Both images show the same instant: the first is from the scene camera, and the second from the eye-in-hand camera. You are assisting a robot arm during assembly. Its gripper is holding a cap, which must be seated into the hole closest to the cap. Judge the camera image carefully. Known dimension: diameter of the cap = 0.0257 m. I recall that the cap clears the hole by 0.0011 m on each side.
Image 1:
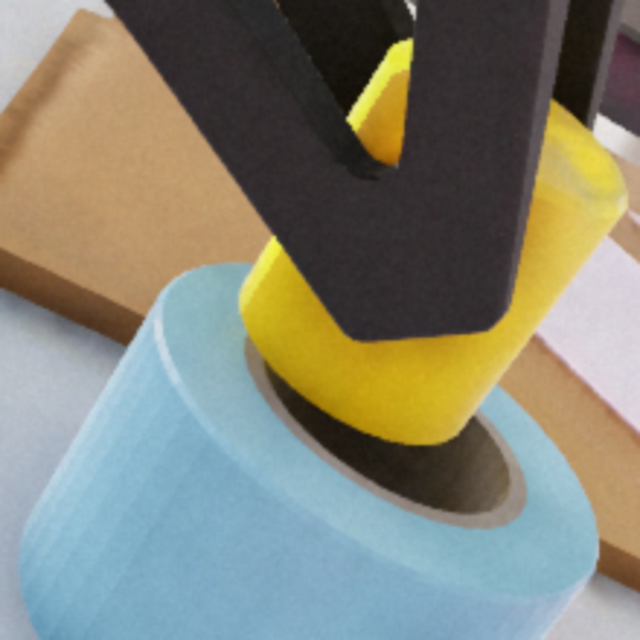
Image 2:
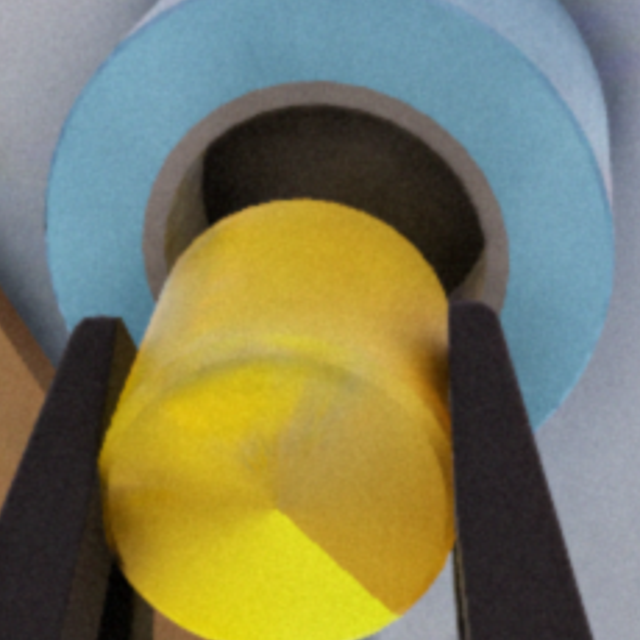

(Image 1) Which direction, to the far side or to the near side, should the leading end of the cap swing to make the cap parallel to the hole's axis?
Near side
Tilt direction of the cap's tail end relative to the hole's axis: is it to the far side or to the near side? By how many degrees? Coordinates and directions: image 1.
5° to the near side
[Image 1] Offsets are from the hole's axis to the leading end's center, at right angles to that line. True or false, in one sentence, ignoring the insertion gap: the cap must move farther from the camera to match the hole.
False, it must not move farther from the camera.
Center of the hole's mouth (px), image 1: [390, 415]
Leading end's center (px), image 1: [357, 351]
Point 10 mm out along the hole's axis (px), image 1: [443, 335]
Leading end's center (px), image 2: [304, 340]
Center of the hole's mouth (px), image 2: [324, 260]
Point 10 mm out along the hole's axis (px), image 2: [306, 309]
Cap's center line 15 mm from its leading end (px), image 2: [291, 418]
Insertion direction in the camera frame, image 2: [0.10, -0.44, 0.89]
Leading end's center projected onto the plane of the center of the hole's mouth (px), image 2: [308, 328]
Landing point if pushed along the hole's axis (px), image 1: [343, 371]
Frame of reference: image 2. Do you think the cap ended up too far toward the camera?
No
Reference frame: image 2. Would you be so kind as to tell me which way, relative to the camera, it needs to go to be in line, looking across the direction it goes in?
Toward the camera
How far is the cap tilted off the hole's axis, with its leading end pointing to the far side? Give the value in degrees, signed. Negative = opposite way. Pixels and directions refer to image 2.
4
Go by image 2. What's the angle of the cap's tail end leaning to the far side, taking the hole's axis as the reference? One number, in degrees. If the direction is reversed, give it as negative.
-4
